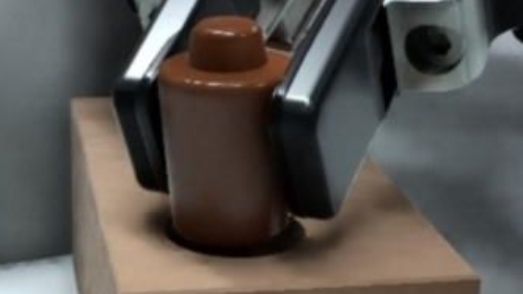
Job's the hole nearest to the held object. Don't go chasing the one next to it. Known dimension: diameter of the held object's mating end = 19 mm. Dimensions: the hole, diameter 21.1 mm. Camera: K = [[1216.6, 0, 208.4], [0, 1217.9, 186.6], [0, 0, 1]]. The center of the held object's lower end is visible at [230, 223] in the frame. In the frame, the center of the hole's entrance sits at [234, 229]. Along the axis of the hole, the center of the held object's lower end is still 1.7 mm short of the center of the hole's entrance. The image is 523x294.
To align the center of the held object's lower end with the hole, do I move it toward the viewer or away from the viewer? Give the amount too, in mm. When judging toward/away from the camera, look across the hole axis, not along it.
Away, 1.9 mm
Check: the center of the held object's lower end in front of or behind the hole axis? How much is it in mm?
In front, 1.9 mm
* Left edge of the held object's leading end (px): [172, 223]
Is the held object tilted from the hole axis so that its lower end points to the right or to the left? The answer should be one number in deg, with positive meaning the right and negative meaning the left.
3
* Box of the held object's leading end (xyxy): [172, 200, 288, 247]
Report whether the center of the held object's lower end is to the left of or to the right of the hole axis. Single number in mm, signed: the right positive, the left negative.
-0.6
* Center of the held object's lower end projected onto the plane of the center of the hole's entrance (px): [230, 234]
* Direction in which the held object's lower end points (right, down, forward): [0.03, 0.93, 0.37]
